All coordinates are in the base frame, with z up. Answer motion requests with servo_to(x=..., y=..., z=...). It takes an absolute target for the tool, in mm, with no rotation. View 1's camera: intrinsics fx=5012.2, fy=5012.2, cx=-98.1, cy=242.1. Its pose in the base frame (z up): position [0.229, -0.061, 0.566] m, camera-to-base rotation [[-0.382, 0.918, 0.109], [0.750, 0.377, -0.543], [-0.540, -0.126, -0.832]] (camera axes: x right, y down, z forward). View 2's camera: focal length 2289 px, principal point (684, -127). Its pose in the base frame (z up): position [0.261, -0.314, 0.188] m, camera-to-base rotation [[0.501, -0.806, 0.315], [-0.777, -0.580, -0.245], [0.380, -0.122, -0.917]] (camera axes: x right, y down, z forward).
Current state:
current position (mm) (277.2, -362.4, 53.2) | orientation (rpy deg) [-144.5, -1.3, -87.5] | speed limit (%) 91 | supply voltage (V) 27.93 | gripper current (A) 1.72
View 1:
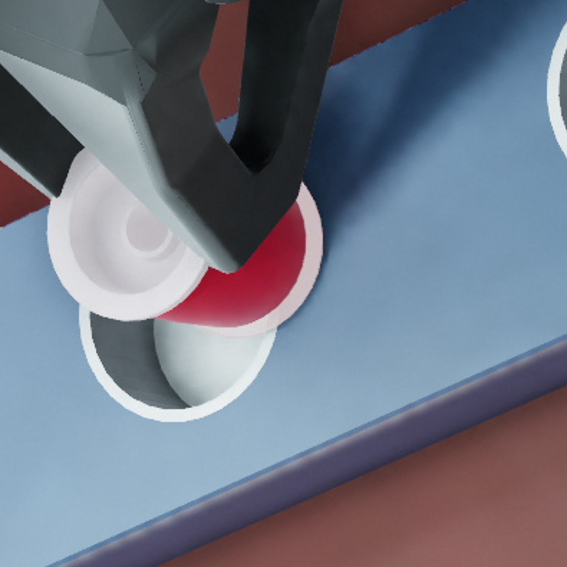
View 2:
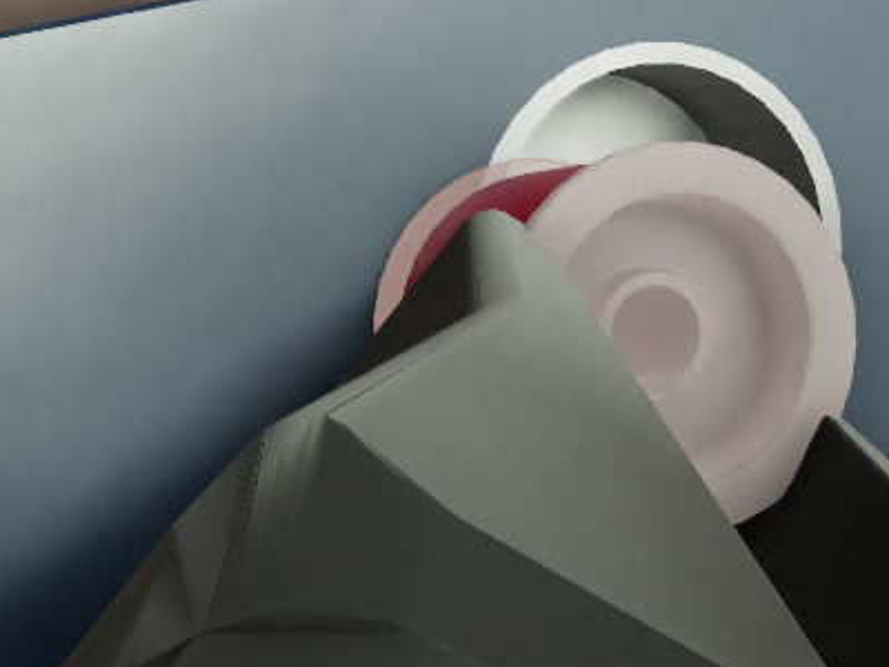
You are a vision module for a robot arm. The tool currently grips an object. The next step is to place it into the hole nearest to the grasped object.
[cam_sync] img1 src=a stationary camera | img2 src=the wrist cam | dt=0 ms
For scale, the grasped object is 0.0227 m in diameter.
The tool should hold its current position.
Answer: servo_to(x=277.2, y=-362.4, z=53.2)
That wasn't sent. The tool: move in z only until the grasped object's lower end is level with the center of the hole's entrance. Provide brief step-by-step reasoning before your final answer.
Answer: Now at (277.2, -362.4, 53.2)
Move by (0.0, 0.0, -1.4)
x: 277.2 + 0.0 = 277.2
y: -362.4 + 0.0 = -362.4
z: 53.2 - 1.4 = 51.8
Answer: servo_to(x=277.2, y=-362.4, z=51.8)
